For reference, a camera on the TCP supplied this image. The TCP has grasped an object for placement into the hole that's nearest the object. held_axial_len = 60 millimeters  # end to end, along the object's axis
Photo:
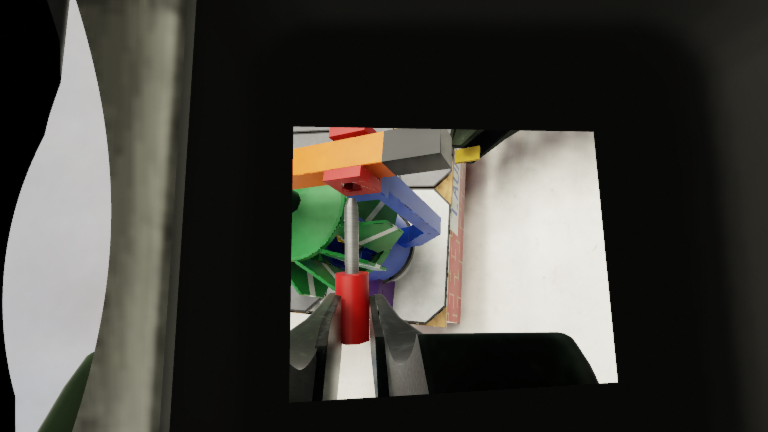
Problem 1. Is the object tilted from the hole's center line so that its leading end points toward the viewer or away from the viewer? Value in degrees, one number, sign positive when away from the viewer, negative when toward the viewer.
-15
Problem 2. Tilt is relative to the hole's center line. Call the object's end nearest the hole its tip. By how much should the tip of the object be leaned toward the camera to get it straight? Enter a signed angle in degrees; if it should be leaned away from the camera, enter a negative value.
-15°
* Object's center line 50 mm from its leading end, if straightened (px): (338, 319)
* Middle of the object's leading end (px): (351, 197)
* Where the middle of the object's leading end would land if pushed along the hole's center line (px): (352, 189)
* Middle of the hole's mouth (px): (351, 187)
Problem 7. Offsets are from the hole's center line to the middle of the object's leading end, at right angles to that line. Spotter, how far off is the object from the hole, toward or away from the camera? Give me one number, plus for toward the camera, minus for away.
-2.8 mm
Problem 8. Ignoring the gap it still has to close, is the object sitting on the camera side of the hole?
No
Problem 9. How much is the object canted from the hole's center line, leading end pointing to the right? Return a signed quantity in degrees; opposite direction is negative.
-7
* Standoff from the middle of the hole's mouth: 3.9 mm
